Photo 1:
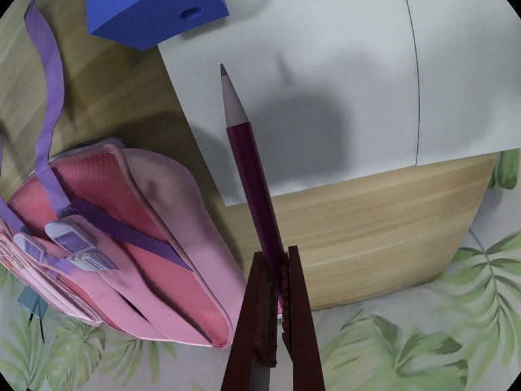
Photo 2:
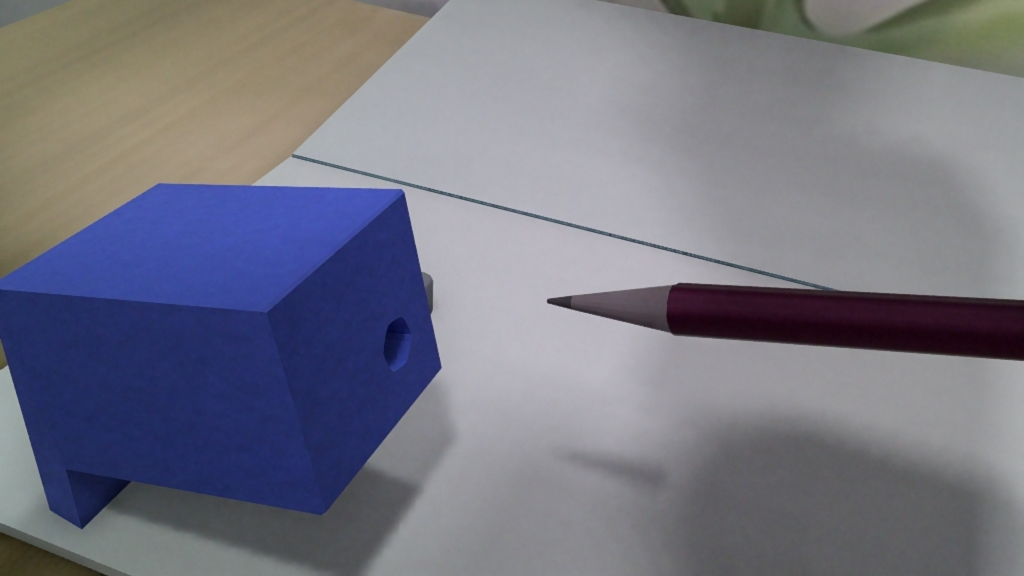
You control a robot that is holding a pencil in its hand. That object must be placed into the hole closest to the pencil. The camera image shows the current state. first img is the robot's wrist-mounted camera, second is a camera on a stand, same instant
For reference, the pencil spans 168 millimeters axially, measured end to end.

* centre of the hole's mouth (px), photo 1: (191, 13)
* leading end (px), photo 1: (221, 63)
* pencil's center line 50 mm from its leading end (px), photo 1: (260, 205)
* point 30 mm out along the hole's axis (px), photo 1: (210, 83)
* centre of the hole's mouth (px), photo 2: (397, 344)
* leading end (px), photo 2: (547, 301)
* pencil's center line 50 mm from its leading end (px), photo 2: (871, 320)
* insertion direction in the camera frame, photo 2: [-0.91, -0.06, 0.40]
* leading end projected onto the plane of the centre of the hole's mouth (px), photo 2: (407, 291)
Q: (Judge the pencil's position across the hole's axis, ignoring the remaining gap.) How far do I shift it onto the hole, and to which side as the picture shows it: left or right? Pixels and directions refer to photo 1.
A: 5.2 mm to the left
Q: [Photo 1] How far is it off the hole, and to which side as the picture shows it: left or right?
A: 5.2 mm to the right
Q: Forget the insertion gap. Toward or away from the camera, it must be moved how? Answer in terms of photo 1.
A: Away from the camera
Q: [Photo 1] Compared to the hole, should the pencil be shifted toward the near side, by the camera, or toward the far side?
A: Toward the far side, 7.9 mm.
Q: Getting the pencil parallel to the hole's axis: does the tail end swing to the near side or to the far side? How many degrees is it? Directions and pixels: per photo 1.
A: far side, 1 degree
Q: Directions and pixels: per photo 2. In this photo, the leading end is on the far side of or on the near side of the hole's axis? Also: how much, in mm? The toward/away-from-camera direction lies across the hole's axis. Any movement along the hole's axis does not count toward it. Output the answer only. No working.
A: far side, 1.9 mm
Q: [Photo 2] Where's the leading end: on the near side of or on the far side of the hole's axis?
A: far side
